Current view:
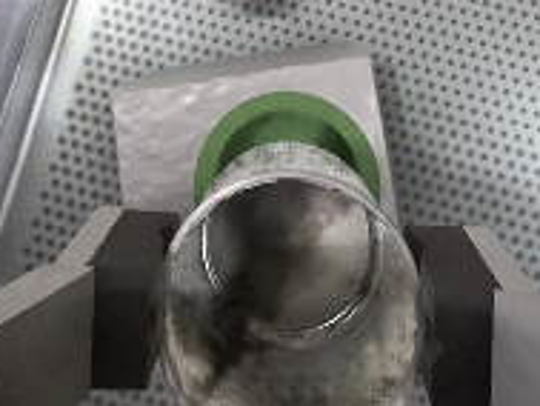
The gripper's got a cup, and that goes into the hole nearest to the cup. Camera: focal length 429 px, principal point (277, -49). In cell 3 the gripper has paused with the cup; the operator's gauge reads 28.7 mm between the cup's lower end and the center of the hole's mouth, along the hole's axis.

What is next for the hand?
Swing the cup's tail end 2° to the far side, pivoting on its leading end. Move the cup 2.4 mm to the far side. Then slide it straight in.
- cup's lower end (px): (288, 236)
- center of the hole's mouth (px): (287, 187)
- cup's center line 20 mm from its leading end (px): (289, 299)
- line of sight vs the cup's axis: 26°
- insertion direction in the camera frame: [0.00, 0.10, 1.00]
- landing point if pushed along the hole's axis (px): (285, 178)
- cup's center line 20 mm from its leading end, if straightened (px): (291, 305)
